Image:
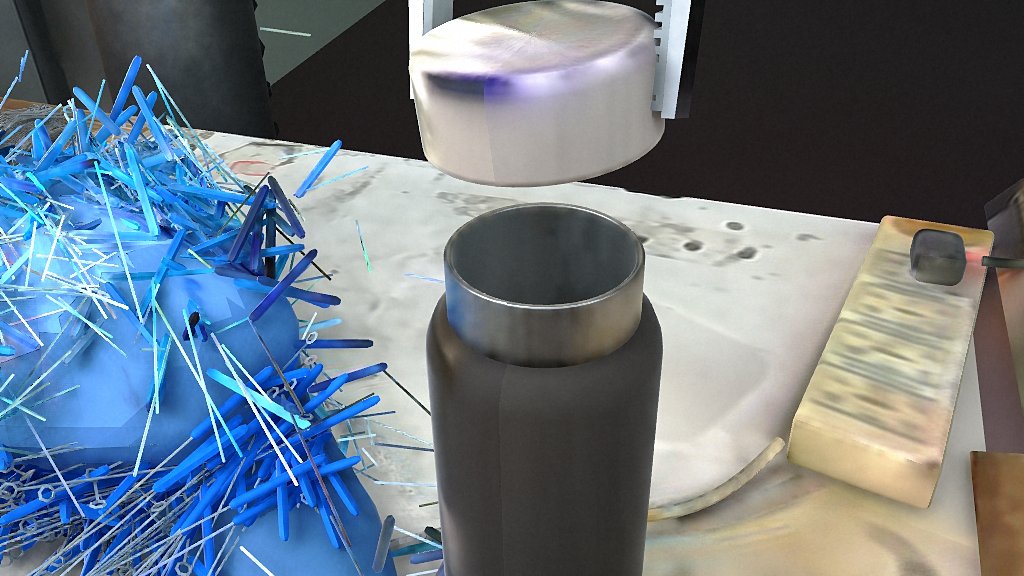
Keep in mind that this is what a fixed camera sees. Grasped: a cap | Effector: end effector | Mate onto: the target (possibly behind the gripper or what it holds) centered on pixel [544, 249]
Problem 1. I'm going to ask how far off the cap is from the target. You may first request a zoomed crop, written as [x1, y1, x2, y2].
[340, 20, 720, 400]
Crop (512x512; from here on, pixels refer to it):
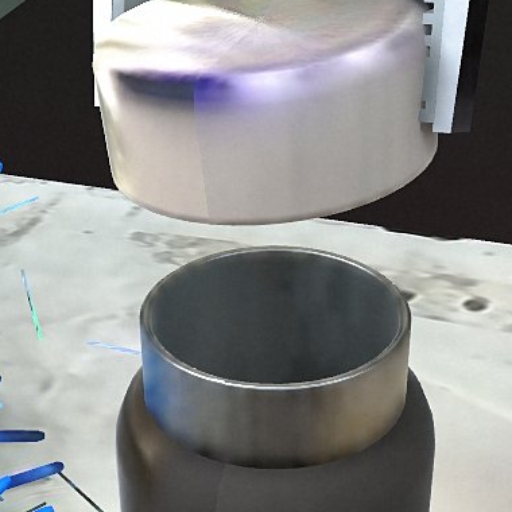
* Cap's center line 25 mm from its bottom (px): [261, 33]
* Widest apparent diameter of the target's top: 274 px
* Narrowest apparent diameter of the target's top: 144 px
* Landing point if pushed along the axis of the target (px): [272, 286]

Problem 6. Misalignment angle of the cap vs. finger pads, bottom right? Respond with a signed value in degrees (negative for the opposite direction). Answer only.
-1

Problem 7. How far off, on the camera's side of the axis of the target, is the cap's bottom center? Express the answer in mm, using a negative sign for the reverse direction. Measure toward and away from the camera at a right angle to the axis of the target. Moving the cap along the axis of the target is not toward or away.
-9.7

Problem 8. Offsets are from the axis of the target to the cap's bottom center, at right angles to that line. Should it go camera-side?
Yes.
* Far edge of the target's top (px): [275, 243]
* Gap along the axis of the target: 33.5 mm
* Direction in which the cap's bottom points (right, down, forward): [0.11, 0.83, 0.55]

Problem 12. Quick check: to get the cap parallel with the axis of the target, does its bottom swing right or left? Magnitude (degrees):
Left, 5°
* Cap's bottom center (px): [273, 148]
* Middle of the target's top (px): [274, 309]

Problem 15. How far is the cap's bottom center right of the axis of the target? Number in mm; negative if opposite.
-0.5
